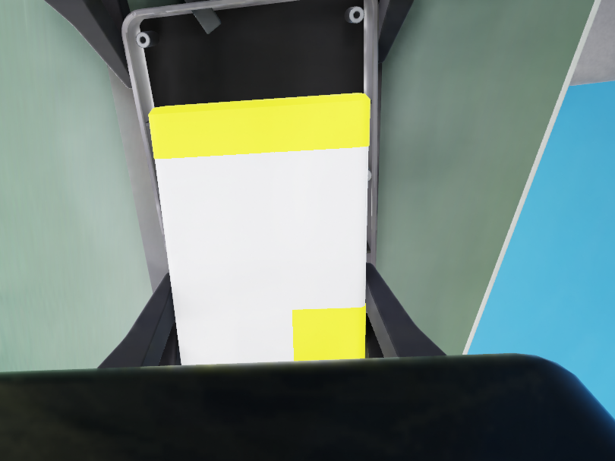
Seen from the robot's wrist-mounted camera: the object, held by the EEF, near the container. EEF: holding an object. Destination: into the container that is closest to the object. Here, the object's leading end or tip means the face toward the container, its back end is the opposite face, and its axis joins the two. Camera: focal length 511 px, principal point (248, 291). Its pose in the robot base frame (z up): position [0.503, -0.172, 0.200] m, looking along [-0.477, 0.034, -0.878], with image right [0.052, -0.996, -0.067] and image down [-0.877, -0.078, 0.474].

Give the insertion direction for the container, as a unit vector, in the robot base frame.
[0.00, 0.00, -1.00]
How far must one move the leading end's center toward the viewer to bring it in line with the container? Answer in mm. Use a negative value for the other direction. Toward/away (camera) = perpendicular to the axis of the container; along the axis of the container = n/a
-6.3
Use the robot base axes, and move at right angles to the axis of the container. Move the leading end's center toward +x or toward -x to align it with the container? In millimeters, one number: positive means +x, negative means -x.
-6.3
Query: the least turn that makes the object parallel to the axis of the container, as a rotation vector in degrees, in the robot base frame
[0, -6, 0]
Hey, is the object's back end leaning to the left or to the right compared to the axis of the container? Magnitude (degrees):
0.4° left
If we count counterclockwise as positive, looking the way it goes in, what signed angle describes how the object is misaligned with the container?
-1.9°
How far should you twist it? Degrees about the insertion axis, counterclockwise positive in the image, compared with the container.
+1.9
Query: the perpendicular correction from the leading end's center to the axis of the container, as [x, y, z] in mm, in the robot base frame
[-6.3, 0.5, 0.0]
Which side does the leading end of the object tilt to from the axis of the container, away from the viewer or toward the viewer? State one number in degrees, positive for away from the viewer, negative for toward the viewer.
6.5
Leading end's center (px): (269, 275)
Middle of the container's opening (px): (269, 255)
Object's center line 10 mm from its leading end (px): (268, 286)
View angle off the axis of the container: 24.3°
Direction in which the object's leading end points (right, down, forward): [0.07, -0.37, 0.93]
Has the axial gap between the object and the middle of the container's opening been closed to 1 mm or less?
No
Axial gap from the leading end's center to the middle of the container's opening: 29.0 mm
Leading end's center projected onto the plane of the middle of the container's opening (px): (271, 240)
